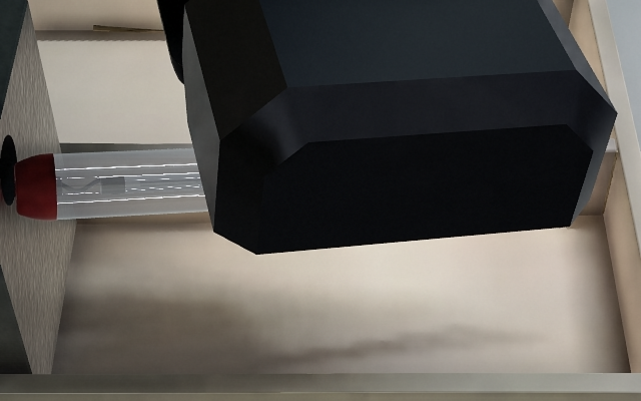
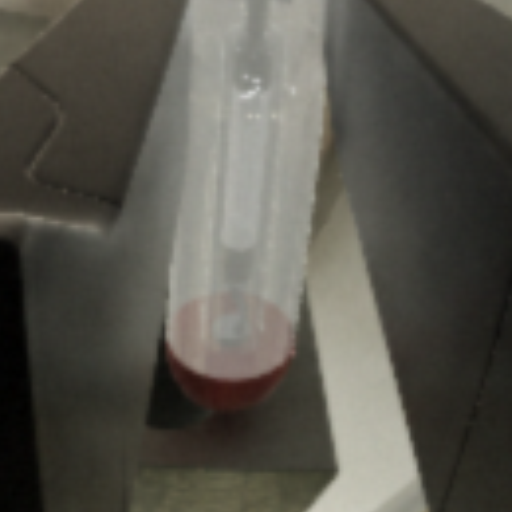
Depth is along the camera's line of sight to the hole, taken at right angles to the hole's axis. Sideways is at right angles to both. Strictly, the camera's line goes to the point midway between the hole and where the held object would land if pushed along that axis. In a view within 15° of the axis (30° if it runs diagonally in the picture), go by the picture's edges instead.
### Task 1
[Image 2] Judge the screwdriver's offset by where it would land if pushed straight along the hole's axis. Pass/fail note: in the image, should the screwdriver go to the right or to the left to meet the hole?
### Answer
To the left
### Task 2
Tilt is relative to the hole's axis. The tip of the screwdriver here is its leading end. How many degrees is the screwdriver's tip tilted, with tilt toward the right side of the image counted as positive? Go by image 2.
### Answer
15°
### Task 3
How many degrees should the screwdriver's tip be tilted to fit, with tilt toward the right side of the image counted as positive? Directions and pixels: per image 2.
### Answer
-15°
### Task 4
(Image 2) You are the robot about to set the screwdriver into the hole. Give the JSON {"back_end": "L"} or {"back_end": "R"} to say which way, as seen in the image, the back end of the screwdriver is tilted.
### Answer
{"back_end": "L"}
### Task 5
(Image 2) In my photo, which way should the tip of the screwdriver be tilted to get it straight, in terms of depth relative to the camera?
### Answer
Away from the camera
